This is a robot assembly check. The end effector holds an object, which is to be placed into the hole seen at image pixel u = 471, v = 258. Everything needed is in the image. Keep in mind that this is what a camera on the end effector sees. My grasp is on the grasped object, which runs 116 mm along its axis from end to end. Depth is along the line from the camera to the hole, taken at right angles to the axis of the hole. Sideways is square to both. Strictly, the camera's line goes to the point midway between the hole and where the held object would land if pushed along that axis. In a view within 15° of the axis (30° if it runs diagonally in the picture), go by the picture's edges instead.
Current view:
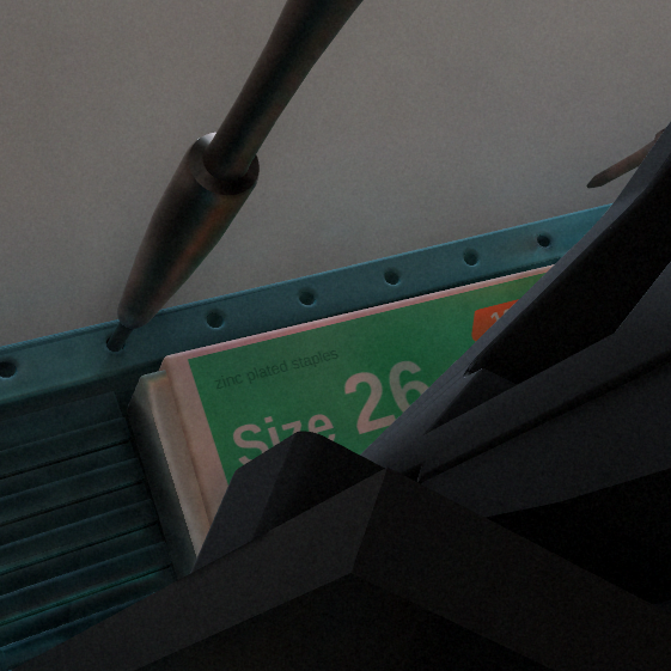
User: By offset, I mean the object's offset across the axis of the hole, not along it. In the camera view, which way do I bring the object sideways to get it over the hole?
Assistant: To the left
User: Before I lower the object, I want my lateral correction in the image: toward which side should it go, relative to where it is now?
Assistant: The left.
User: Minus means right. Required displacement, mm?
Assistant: 7.6 mm
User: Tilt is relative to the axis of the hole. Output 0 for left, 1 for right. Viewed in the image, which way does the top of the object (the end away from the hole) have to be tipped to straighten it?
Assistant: 0
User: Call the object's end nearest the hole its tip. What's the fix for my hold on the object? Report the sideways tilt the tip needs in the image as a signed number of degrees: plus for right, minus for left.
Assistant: 13°
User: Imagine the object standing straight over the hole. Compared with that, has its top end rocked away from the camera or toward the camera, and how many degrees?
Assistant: Toward the camera, 4 degrees.
